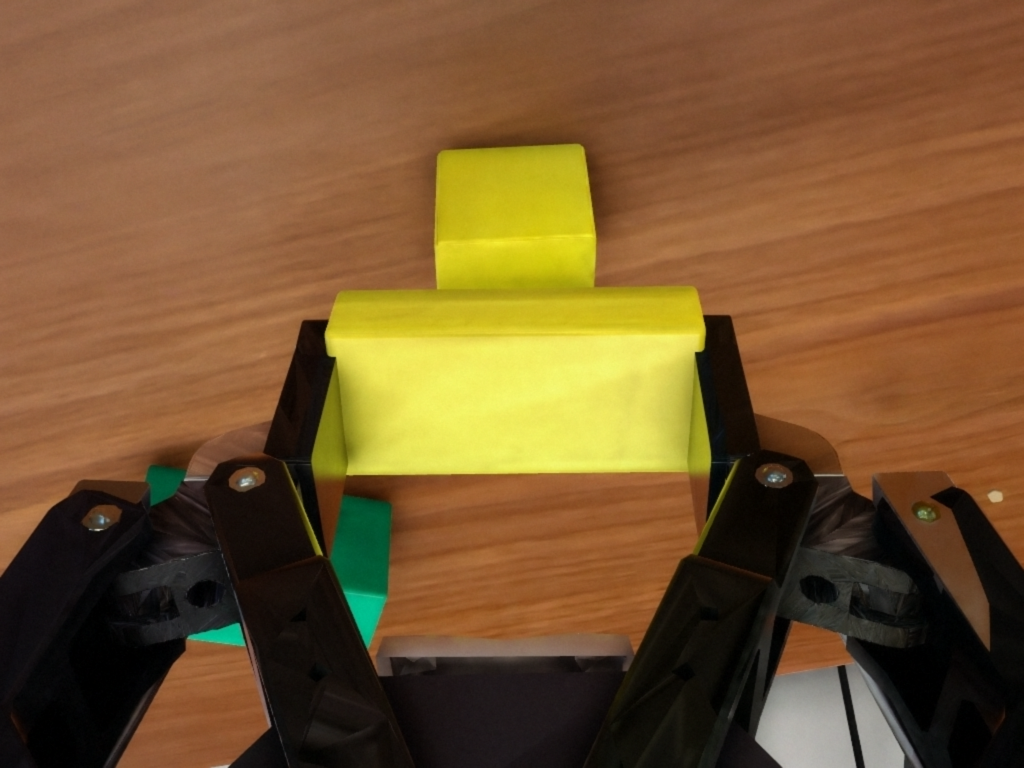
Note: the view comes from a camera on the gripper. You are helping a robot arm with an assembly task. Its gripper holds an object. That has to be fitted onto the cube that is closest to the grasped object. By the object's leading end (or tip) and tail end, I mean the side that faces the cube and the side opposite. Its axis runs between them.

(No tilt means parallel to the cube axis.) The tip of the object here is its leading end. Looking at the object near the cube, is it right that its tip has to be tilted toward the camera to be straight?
Yes
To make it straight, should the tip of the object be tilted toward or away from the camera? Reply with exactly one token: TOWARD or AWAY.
TOWARD
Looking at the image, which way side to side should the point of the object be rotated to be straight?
Left
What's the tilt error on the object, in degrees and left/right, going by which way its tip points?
3° right
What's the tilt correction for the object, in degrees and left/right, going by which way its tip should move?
3° left
